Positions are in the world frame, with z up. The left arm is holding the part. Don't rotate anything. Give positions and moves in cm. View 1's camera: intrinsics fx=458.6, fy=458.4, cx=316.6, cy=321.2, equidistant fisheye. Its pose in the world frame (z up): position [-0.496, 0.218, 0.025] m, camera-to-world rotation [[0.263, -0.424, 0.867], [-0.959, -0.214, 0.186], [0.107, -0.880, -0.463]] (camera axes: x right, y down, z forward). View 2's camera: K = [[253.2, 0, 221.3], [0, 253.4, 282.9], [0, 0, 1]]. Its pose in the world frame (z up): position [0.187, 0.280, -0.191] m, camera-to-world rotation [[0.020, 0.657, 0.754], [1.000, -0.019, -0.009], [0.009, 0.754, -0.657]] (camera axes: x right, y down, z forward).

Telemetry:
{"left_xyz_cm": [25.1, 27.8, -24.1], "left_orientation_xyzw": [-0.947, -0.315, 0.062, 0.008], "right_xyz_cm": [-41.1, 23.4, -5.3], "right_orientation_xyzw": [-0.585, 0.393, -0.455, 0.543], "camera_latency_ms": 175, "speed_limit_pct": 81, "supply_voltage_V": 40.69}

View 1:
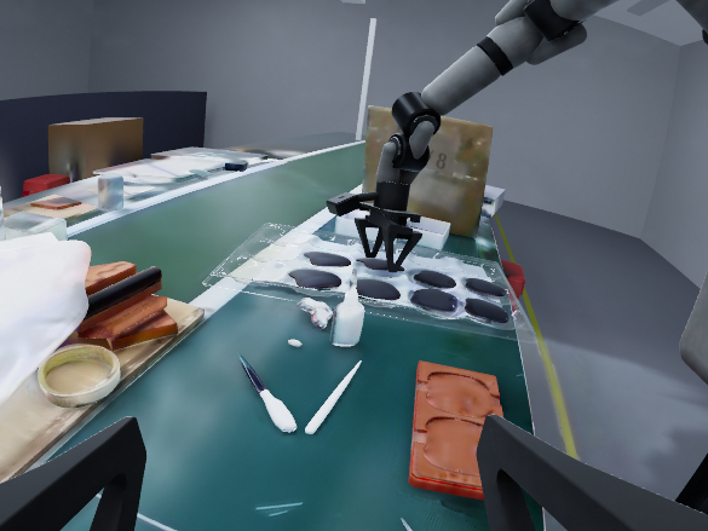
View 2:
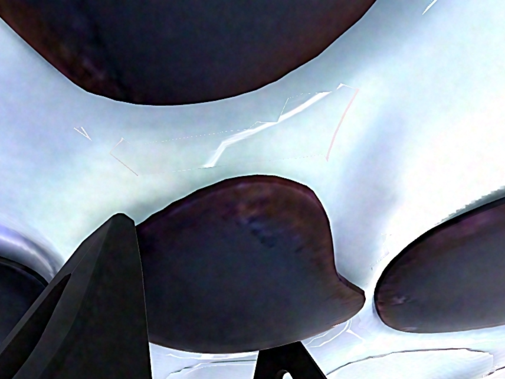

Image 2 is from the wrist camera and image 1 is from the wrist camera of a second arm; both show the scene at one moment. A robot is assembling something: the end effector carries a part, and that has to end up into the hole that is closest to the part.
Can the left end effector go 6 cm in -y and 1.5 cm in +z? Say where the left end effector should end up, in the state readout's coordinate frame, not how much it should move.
[25.1, 21.8, -22.6]
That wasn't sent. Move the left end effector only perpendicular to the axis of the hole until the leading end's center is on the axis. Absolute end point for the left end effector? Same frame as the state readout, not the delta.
[26.4, 27.8, -24.1]
